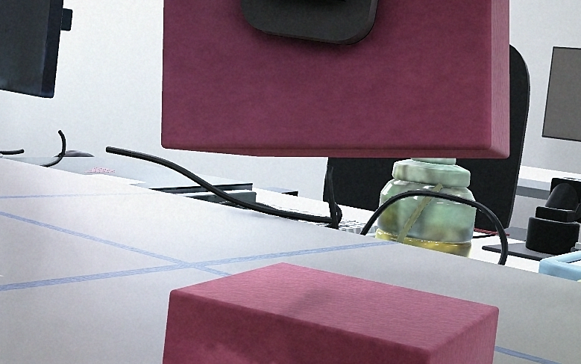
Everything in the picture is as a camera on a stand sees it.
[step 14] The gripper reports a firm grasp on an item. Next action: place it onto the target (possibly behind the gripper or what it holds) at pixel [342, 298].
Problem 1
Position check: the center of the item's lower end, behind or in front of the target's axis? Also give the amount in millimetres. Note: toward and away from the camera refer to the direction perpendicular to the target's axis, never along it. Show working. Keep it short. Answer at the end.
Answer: Bottom at (350, 154), target at (342, 298)
Gap along the axis ≈ 35.1 mm
Pushed straight on, it lands at (330, 329)
Its miss has a component of 32.6 px toward the viewer
Scale that way ≈ 1.02 px/mm
Offset = 32.6 / 1.02 = 32.0 mm
Answer: In front, 32.0 mm
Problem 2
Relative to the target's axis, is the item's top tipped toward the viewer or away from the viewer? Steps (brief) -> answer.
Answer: If it were straight, the item would be seen about 87° from end-on
It's seen about 91° from end-on
Its top leans 91 - 87 = 4° away from the viewer, so its bottom points toward the viewer
Answer: Away
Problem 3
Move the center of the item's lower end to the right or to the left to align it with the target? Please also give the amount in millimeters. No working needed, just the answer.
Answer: Right, 1.8 mm
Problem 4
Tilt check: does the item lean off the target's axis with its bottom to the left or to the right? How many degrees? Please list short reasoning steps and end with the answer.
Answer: Bottom at (350, 154)
20 mm back along its center line: (351, 53)
If it were straight, that would be at (362, 52)
The difference has a component of 11.0 px to the left
At about 5.12 px/mm, that's 11.0 / 5.12 = 2.1 mm
Its top leans asin(2.1 / 20) = 6° that way, so its bottom points to the right
Answer: Right, 6°
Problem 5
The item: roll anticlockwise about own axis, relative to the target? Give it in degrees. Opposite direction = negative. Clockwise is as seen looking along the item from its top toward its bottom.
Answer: 9
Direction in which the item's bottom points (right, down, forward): [-0.02, 1.00, -0.05]
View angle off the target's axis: 78°
